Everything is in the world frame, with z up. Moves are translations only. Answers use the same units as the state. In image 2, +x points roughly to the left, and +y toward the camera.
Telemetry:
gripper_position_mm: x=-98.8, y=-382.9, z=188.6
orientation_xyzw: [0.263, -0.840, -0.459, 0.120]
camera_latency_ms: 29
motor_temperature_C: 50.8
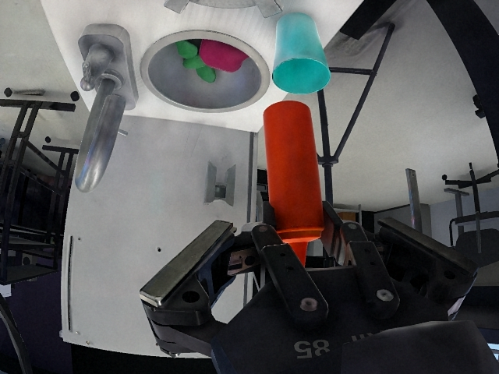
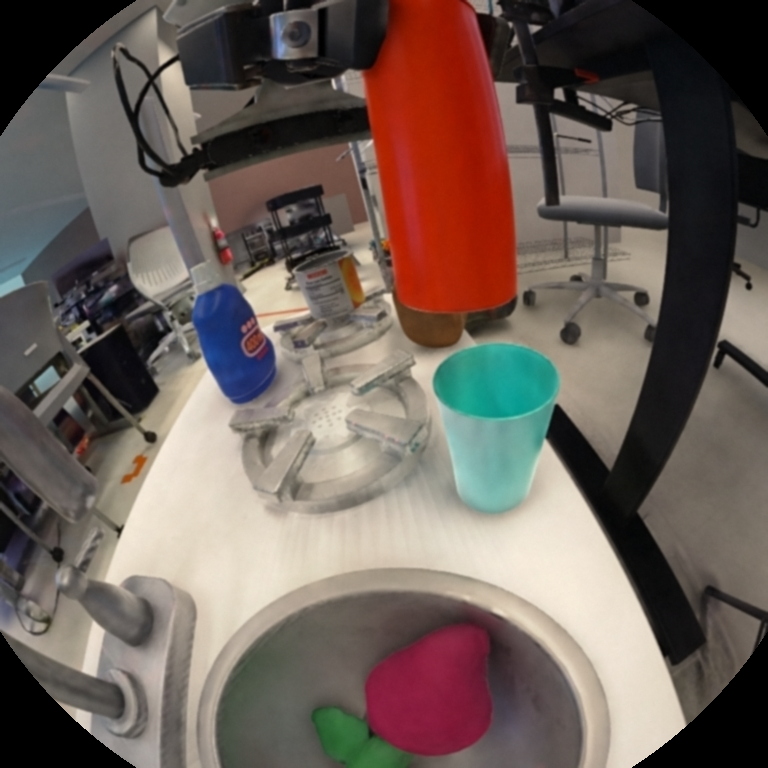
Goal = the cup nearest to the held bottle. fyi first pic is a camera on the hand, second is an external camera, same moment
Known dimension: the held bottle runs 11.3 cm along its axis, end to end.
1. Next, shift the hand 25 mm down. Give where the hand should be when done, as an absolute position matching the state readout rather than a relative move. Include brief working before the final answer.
Now at x=-98.8, y=-382.9, z=188.6
Move by x=0.0, y=0.0, z=-25.0
x: -98.8 + 0.0 = -98.8
y: -382.9 + 0.0 = -382.9
z: 188.6 - 25.0 = 163.6
So: x=-98.8, y=-382.9, z=163.6
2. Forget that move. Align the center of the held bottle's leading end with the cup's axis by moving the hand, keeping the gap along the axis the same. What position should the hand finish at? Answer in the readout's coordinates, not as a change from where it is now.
x=-110.0, y=-390.1, z=188.6
